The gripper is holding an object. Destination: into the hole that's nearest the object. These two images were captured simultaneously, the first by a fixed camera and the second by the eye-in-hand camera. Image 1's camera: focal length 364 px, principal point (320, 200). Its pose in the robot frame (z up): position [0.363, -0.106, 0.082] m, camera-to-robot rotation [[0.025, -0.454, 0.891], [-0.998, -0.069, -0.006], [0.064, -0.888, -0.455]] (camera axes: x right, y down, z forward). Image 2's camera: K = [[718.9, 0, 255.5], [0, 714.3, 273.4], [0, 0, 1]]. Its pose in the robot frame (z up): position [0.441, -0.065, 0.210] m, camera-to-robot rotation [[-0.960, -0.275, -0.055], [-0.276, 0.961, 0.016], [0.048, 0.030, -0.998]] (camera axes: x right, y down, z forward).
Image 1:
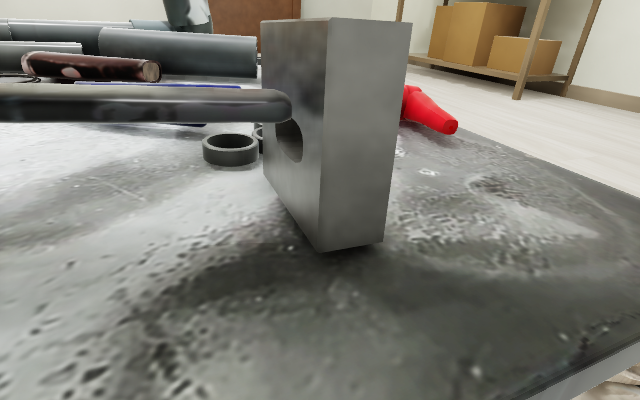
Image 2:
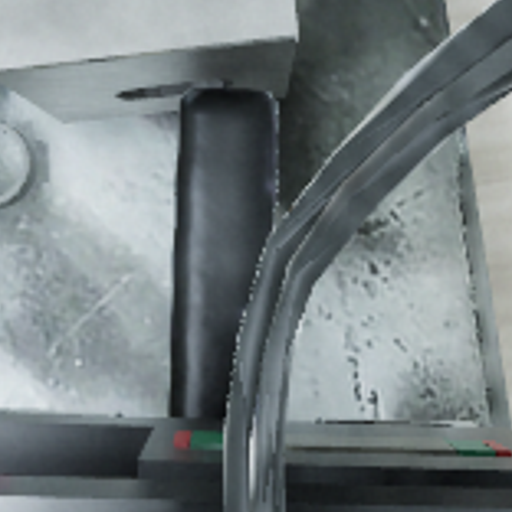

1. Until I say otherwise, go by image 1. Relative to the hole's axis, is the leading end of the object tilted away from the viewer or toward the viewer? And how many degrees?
Toward, 9°

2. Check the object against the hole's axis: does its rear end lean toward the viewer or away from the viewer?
Away

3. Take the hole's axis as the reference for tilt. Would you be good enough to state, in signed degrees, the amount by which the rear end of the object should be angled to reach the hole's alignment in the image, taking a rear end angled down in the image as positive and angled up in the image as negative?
+2°

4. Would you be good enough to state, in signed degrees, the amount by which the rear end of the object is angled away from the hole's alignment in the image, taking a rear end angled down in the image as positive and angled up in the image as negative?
-2°

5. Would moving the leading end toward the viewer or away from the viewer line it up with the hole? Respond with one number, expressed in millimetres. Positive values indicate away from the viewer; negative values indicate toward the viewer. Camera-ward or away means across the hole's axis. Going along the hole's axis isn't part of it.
14.1

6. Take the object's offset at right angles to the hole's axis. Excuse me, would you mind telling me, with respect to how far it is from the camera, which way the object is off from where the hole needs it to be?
Too near the camera
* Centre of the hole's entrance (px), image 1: (287, 136)
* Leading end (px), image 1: (288, 105)
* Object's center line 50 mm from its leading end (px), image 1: (42, 102)
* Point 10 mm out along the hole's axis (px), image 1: (251, 138)
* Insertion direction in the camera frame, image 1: [0.93, -0.11, 0.35]
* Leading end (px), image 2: (229, 88)
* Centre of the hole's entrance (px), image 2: (174, 90)
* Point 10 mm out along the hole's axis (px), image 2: (180, 135)
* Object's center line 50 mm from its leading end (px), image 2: (220, 331)
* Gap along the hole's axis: 3.5 mm
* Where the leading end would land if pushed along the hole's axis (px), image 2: (227, 71)
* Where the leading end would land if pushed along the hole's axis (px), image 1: (302, 104)

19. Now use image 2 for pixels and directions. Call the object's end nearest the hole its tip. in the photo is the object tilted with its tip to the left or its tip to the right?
right
